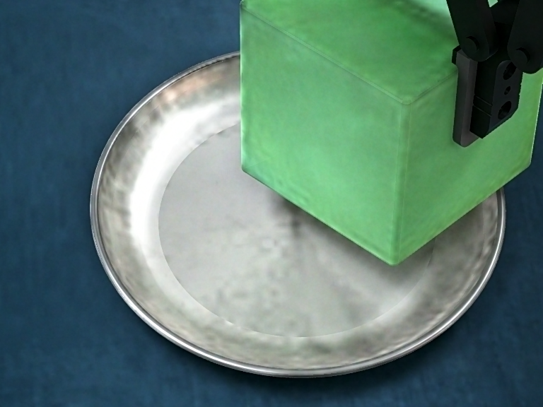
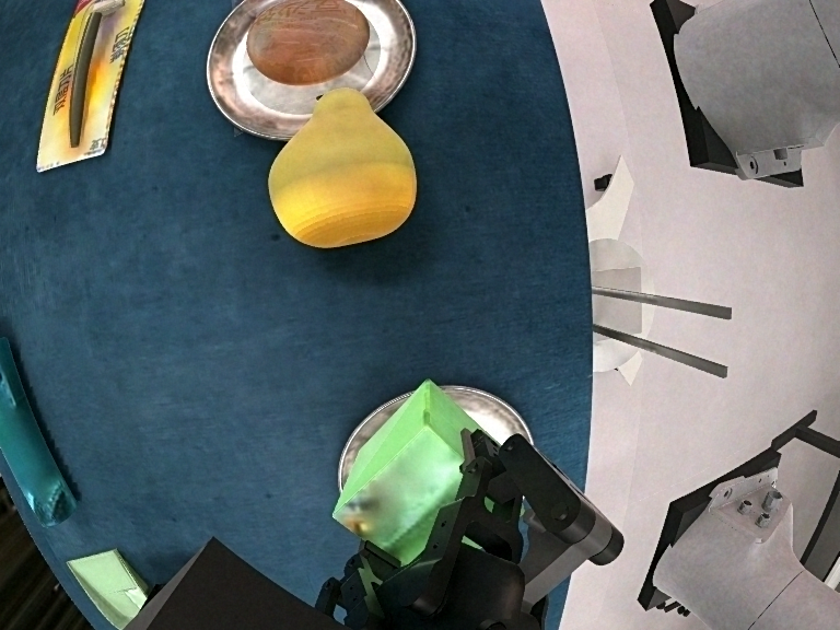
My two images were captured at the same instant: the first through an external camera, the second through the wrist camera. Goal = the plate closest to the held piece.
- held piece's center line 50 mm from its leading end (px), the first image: (394, 53)
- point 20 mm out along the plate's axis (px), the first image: (299, 161)
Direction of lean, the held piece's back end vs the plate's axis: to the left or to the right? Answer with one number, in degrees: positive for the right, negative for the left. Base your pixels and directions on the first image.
-1
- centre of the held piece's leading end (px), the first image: (385, 168)
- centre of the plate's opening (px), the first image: (298, 198)
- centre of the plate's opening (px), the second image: (441, 480)
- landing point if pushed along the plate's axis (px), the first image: (384, 181)
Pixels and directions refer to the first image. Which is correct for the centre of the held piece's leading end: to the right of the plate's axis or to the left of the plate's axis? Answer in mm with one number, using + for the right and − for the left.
+28.5
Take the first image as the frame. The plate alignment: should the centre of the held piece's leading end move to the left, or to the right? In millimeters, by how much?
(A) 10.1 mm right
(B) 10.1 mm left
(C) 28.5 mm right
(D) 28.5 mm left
D
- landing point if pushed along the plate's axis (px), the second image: (429, 444)
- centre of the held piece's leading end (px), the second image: (431, 449)
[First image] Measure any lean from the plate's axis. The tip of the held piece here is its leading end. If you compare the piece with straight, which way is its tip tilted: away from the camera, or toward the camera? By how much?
Toward the camera, 8 degrees
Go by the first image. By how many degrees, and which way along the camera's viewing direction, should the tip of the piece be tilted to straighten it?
8° away from the camera
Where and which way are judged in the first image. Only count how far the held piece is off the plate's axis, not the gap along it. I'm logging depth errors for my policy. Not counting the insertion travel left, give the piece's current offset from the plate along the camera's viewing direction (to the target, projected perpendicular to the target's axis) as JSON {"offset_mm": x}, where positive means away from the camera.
{"offset_mm": 9.6}
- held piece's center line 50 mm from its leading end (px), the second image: (432, 495)
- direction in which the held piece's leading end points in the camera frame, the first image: [-0.01, 0.71, 0.71]
